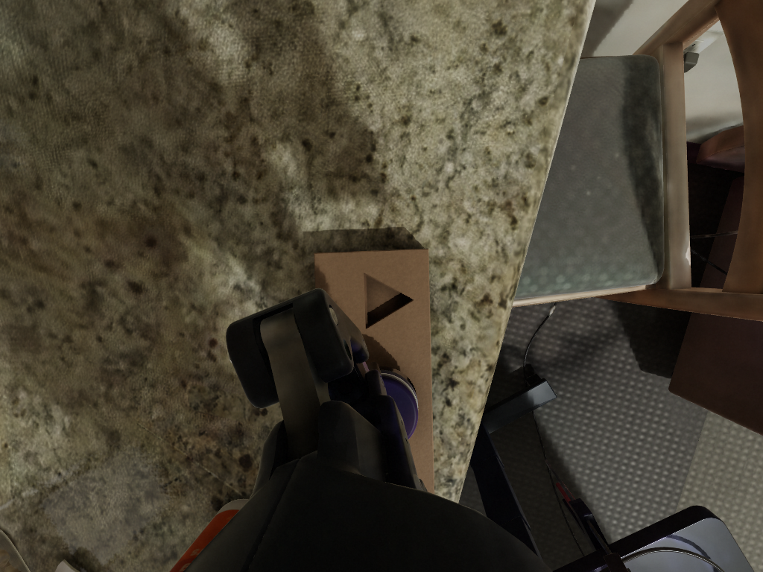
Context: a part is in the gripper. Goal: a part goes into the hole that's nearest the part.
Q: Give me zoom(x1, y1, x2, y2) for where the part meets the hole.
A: zoom(330, 310, 470, 450)
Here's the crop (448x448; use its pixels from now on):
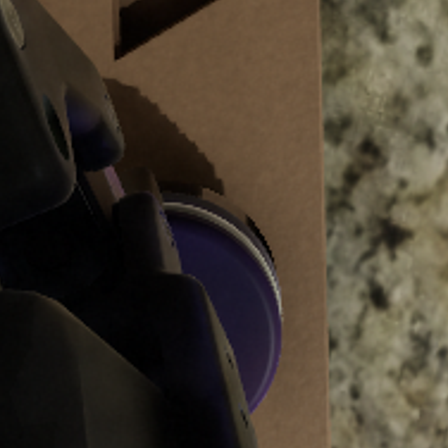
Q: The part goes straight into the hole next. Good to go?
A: Not yet. Shift the part 3 mm away from the viewer. Then slide it straight in.
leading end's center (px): [169, 301]
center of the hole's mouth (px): [172, 284]
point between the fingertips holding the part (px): [145, 314]
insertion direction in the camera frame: [0.11, -0.04, 0.99]
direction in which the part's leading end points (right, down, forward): [0.10, -0.03, 0.99]
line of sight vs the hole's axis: 23 degrees
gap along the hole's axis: 14 mm
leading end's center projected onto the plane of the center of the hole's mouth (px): [177, 270]
